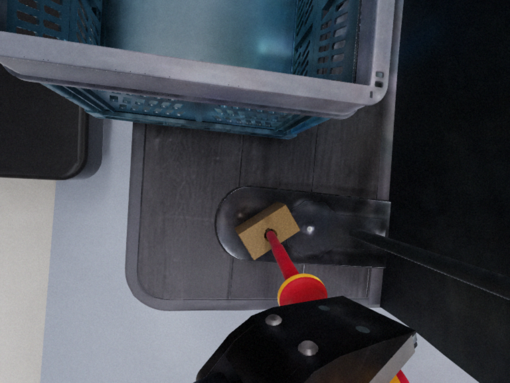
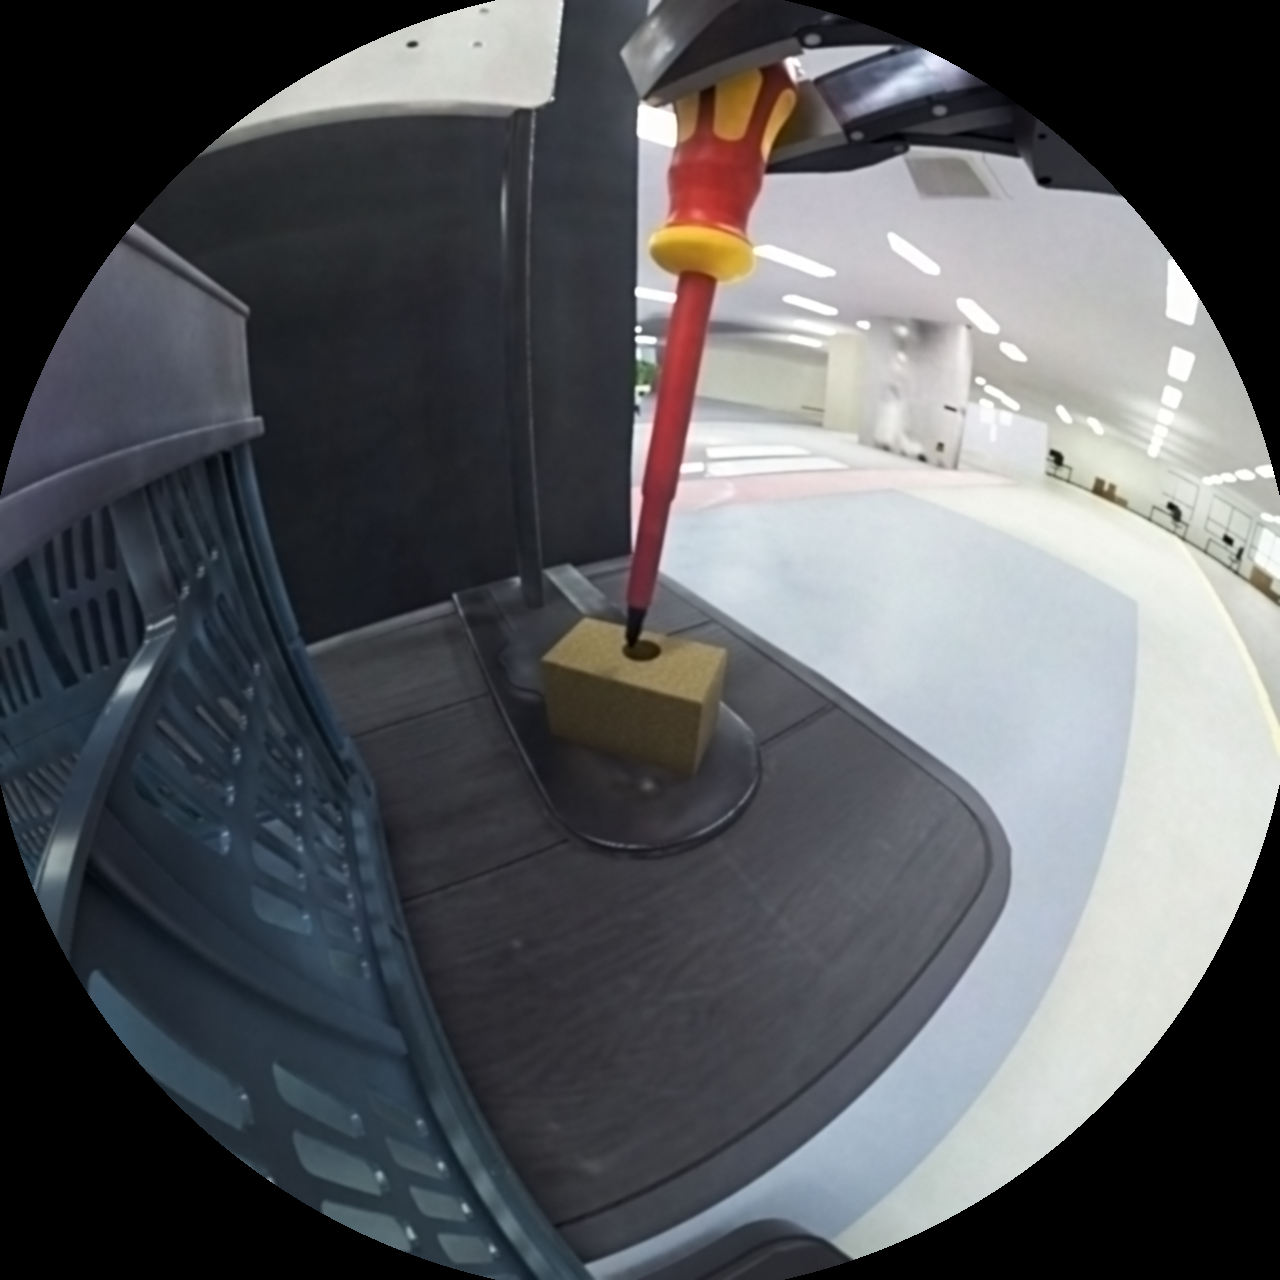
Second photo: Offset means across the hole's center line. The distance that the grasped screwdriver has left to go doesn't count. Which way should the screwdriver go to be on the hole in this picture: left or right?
right

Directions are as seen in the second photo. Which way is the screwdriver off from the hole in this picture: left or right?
left

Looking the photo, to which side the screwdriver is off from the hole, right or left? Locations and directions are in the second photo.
Left

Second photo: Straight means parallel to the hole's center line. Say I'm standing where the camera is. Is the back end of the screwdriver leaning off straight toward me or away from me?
Away

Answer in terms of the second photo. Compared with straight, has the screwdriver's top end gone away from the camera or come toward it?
Away

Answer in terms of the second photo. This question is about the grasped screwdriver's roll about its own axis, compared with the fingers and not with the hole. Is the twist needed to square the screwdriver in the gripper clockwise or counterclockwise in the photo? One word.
clockwise

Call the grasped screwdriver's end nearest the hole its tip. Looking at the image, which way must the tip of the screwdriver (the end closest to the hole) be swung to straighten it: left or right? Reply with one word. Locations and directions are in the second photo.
right

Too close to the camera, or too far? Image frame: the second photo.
Too close.

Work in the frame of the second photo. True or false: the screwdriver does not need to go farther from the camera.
False
